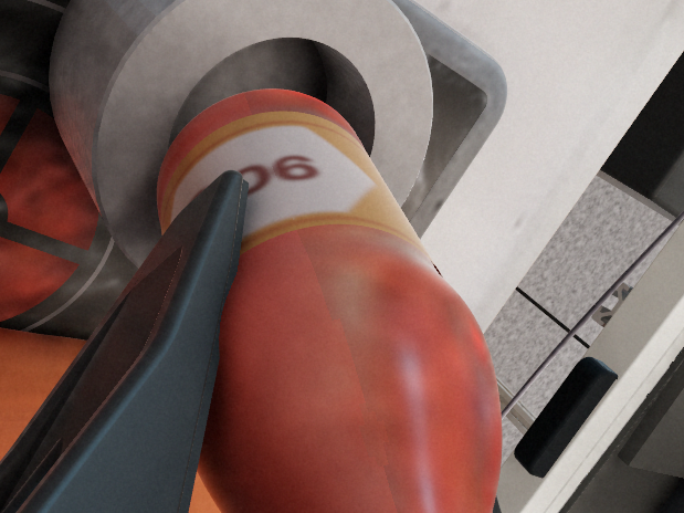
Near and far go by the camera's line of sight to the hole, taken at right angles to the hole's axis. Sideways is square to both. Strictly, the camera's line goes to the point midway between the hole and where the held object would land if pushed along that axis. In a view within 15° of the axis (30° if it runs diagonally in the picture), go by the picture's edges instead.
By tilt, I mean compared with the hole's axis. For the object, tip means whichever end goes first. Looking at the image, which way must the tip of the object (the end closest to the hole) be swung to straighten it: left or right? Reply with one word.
left

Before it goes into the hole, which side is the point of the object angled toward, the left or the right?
It's angled toward the right.

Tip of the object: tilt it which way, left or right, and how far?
10° to the left

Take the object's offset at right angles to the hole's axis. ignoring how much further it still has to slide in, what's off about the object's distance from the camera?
it's too far

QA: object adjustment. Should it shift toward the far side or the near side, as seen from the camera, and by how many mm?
Near side, 0.8 mm

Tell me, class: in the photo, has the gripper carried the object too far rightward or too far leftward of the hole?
It has carried it too far leftward.

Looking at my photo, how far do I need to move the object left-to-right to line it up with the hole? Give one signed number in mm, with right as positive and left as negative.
+5.7 mm
